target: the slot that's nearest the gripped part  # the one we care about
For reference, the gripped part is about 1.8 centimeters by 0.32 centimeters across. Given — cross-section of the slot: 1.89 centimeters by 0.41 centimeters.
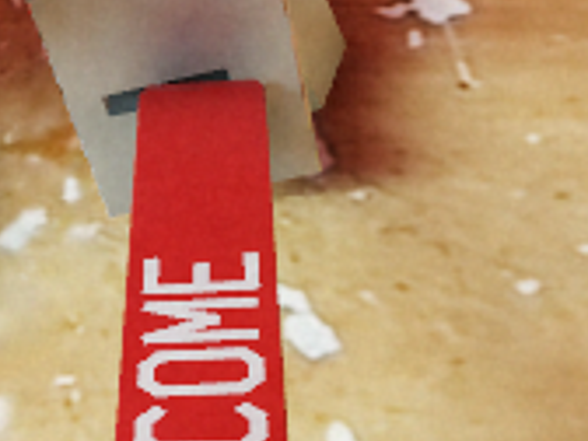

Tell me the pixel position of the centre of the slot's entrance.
x=167, y=92
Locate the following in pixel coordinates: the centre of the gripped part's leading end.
x=202, y=85
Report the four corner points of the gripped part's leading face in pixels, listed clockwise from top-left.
x=144, y=83, x=260, y=75, x=260, y=88, x=145, y=95
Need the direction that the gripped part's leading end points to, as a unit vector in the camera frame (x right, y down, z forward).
[0.03, -0.64, 0.77]
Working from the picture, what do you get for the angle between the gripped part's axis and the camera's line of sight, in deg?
28°
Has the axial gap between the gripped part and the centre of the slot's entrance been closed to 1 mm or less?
yes
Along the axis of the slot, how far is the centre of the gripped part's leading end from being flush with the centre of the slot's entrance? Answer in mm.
1 mm
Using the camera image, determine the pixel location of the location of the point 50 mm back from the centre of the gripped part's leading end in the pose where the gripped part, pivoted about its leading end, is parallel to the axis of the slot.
x=233, y=348
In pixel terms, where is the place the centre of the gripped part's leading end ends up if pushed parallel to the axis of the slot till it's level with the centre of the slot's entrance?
x=202, y=83
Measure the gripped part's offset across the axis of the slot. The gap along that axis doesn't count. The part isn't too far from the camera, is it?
No, it isn't.
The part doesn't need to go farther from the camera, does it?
Yes, it does.
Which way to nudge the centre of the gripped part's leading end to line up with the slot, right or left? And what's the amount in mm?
left, 5 mm
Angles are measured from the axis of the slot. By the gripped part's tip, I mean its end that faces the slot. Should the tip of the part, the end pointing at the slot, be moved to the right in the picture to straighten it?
No
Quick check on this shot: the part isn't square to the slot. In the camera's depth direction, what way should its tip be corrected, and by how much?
Toward the camera, 12°
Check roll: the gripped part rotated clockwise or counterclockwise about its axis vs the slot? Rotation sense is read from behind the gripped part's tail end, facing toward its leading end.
clockwise
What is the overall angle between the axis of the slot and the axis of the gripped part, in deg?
13°
